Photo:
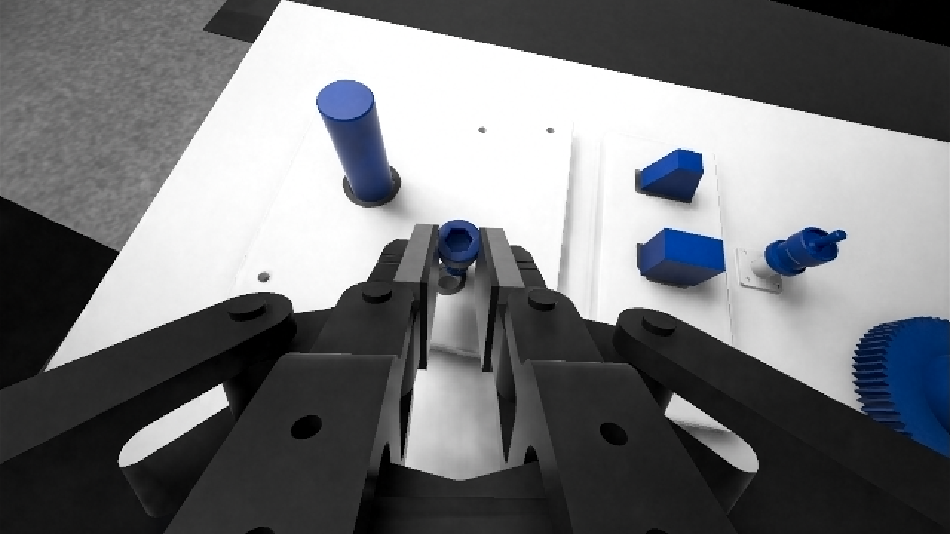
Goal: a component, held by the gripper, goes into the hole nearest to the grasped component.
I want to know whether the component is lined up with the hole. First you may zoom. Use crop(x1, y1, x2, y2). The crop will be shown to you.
crop(390, 190, 540, 340)
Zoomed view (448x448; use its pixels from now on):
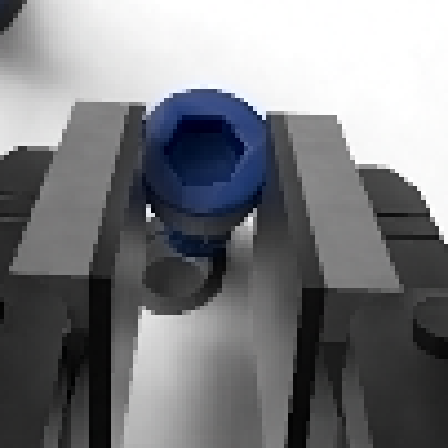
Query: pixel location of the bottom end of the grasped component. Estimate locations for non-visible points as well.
(198, 226)
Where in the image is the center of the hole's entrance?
(173, 263)
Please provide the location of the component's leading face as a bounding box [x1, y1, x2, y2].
[163, 194, 232, 260]
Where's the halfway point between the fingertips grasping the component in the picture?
(201, 230)
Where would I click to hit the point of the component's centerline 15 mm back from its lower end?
(201, 191)
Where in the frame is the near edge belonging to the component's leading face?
(195, 260)
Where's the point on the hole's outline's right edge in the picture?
(211, 265)
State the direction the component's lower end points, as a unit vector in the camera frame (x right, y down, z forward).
[-0.07, 0.25, 0.97]
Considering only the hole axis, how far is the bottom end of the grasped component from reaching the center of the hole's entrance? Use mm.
1.9 mm
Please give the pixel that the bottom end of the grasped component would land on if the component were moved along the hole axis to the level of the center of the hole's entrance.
(197, 232)
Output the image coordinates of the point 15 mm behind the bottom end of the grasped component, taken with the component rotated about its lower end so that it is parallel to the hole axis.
(203, 174)
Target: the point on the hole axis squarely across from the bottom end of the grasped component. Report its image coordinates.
(174, 257)
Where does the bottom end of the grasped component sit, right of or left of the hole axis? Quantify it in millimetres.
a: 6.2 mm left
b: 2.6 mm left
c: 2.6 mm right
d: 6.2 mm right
c
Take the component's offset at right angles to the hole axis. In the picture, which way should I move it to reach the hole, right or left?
left
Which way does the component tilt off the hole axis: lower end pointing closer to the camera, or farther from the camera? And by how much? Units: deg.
7.2 degrees farther
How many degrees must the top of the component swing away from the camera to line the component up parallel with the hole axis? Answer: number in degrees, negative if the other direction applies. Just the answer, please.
7.2
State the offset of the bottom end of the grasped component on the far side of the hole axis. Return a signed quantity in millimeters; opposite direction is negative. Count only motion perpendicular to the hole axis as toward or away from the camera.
4.1
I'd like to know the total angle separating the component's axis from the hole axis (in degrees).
7.2
